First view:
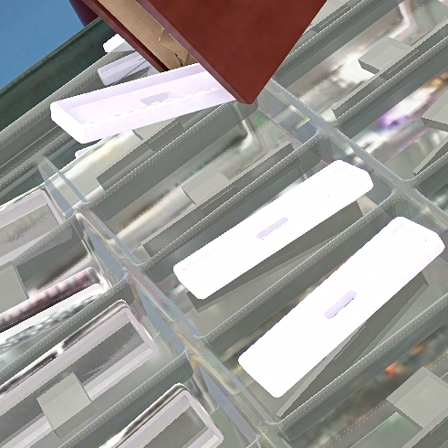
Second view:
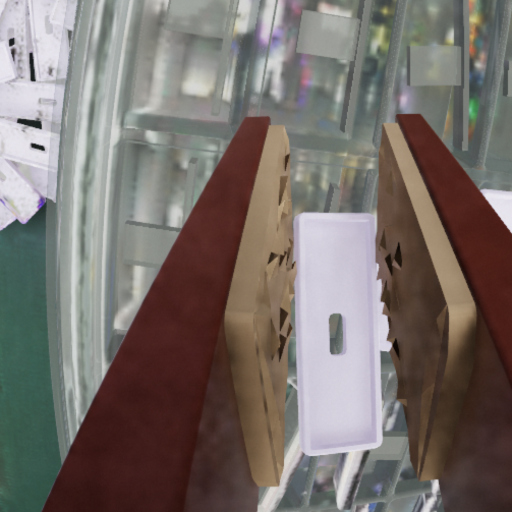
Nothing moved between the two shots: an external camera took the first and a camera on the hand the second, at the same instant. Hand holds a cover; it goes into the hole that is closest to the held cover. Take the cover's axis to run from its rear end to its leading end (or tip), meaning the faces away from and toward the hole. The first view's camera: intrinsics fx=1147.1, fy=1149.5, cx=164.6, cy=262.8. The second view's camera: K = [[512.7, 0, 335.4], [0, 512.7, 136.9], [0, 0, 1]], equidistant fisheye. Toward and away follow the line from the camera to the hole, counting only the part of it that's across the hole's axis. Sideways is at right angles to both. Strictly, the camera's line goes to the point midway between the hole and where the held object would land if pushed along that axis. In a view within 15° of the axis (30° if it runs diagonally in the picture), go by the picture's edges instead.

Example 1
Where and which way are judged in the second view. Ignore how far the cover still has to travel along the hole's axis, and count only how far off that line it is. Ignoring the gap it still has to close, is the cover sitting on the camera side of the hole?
No
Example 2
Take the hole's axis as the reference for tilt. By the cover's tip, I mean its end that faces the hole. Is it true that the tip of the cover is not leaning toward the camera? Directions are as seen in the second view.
Yes
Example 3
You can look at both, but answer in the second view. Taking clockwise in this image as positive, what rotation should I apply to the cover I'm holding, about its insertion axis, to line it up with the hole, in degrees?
+3.5°
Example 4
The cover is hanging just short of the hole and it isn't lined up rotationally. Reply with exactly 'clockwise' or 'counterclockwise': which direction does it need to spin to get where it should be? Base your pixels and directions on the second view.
clockwise
